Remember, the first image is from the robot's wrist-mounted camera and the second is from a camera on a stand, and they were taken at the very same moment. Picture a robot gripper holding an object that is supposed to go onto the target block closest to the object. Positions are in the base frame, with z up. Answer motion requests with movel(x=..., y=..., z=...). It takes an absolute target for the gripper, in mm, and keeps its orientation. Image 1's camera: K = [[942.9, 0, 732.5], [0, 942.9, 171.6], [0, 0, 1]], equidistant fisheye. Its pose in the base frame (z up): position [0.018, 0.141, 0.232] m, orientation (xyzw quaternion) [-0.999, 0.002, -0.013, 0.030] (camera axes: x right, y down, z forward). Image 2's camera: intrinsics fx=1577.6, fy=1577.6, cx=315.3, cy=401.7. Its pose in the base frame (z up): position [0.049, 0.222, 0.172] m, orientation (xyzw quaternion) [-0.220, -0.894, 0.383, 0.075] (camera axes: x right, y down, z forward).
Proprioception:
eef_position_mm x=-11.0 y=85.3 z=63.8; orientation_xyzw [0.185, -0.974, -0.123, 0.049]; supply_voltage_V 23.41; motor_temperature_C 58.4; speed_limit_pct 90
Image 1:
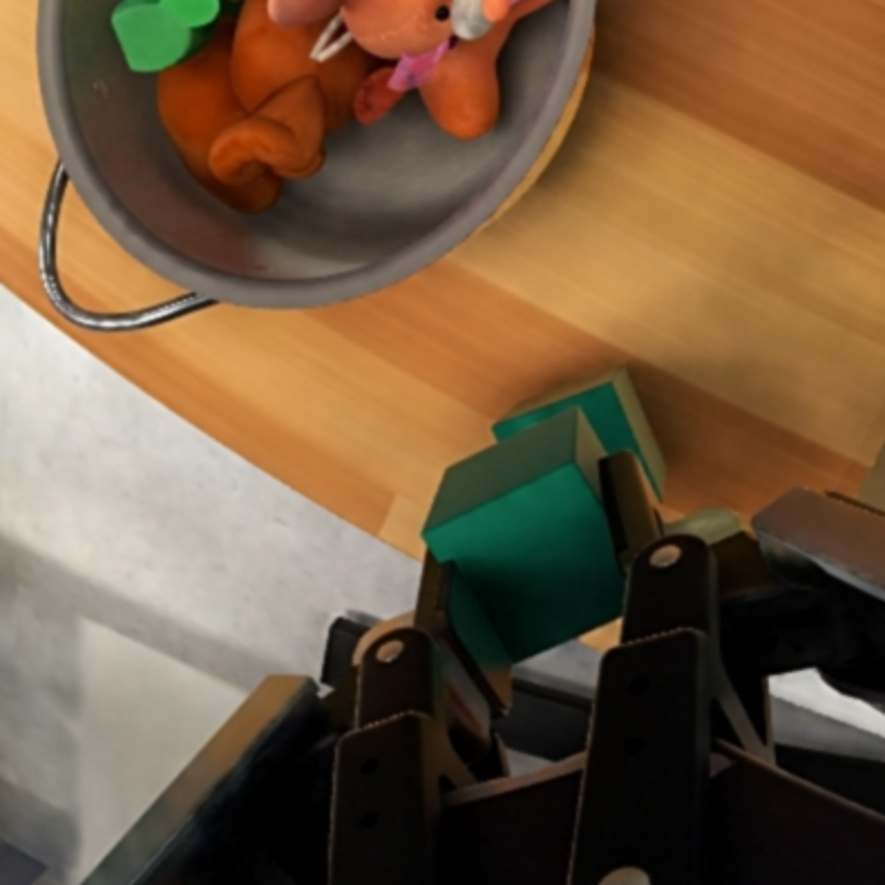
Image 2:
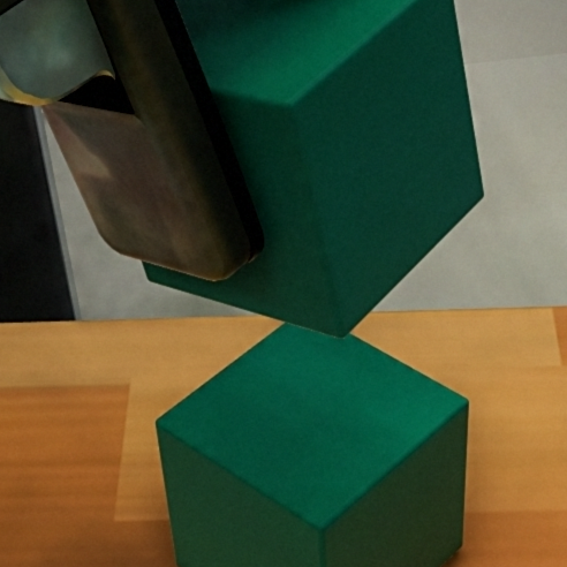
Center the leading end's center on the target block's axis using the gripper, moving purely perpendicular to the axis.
movel(x=-9.4, y=85.0, z=63.8)
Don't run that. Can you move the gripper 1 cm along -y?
movel(x=-11.0, y=75.3, z=63.8)
